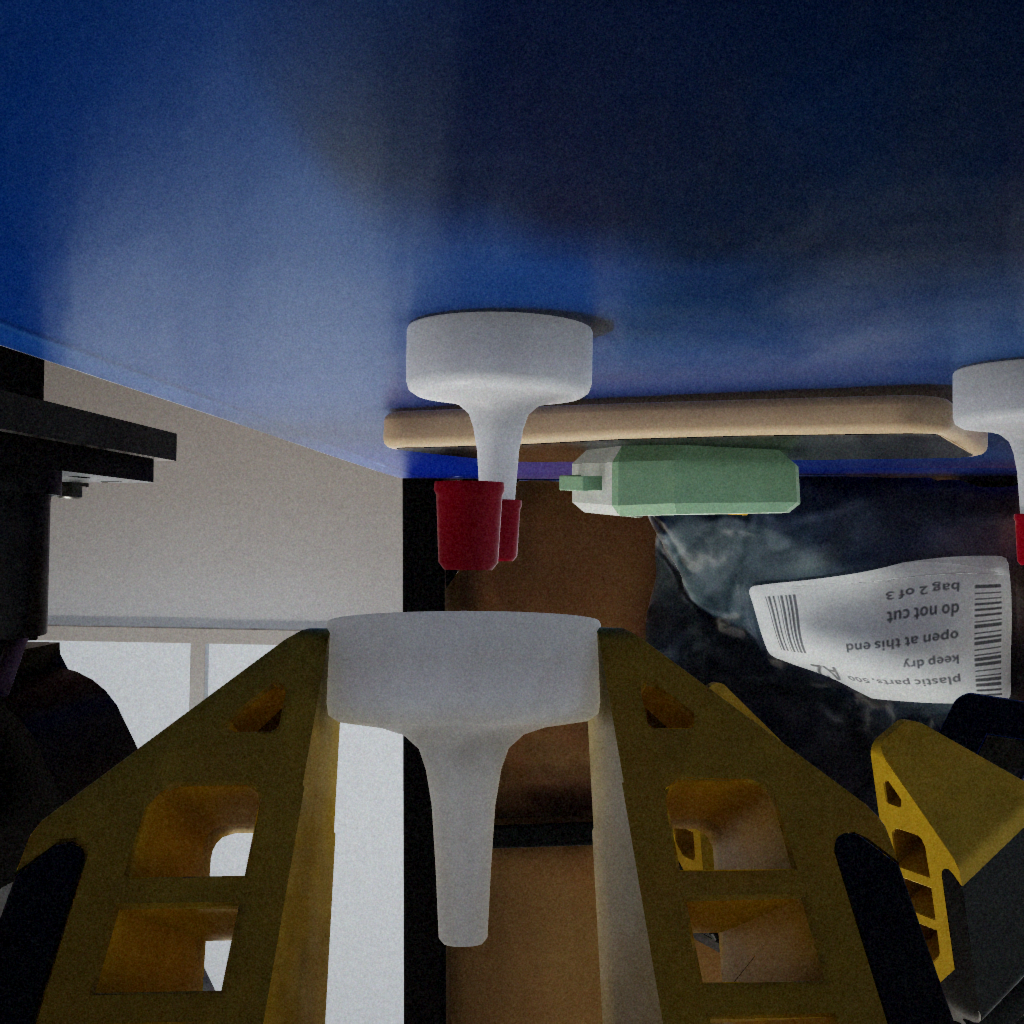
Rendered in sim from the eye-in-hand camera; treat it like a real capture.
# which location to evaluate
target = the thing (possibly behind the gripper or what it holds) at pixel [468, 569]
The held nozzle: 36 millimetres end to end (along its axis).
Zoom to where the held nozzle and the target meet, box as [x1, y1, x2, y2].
[270, 450, 670, 850]
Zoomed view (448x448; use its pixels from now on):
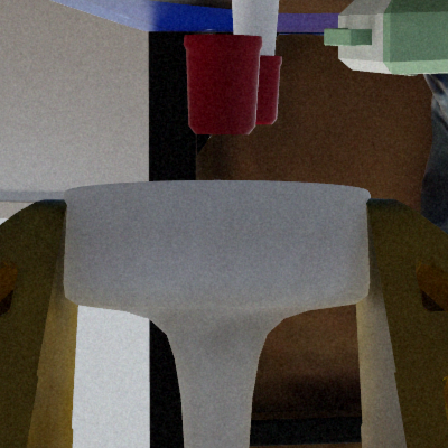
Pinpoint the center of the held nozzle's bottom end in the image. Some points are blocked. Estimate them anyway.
(217, 193)
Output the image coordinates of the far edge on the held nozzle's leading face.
(217, 203)
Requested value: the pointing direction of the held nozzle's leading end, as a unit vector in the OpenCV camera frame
[0.00, -0.99, 0.17]
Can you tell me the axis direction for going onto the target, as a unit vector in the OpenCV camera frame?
[0.01, -1.00, 0.02]
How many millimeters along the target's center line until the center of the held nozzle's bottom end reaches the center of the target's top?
6 mm
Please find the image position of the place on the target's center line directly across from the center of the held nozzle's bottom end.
(221, 191)
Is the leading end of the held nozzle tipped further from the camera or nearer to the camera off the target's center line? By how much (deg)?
8° further
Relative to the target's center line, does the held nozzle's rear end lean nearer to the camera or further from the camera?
Nearer
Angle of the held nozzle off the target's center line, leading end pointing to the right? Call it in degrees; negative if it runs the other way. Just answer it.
-1
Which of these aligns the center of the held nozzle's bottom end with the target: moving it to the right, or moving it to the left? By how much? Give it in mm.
0 mm
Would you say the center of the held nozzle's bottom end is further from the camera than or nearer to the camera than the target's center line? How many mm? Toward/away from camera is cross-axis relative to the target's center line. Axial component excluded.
Can't tell exactly from this view: somewhere between 10 mm nearer and 9 mm further. A closer look or another angle would help.
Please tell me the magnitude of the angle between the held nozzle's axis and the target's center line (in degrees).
9
